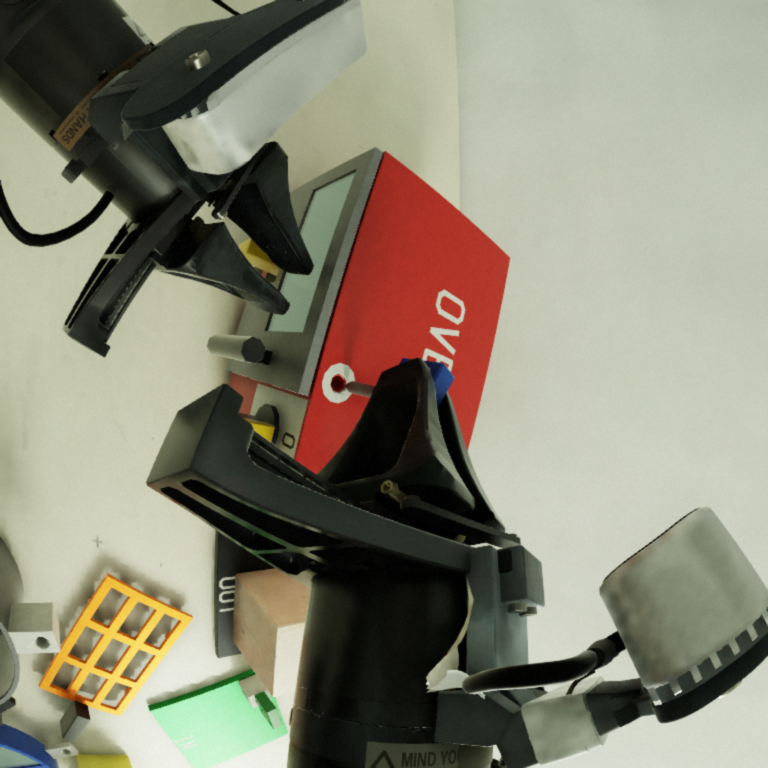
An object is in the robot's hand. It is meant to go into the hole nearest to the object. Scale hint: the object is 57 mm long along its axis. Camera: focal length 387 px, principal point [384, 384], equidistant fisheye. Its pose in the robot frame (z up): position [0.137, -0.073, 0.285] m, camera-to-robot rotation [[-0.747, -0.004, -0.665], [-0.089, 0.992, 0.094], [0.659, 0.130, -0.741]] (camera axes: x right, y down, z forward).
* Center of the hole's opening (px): [339, 383]
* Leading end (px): [346, 385]
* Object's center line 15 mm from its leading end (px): [364, 390]
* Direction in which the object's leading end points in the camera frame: [-0.66, -0.13, 0.74]
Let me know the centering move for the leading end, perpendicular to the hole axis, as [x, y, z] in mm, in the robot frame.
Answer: [3.4, -1.0, 0.0]
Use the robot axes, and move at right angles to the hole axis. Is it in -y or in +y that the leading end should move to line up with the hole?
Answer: -y
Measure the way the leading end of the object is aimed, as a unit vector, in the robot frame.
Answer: [0.00, 0.00, -1.00]
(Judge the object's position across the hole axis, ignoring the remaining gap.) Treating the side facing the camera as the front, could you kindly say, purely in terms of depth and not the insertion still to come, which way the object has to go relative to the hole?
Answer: Toward the front
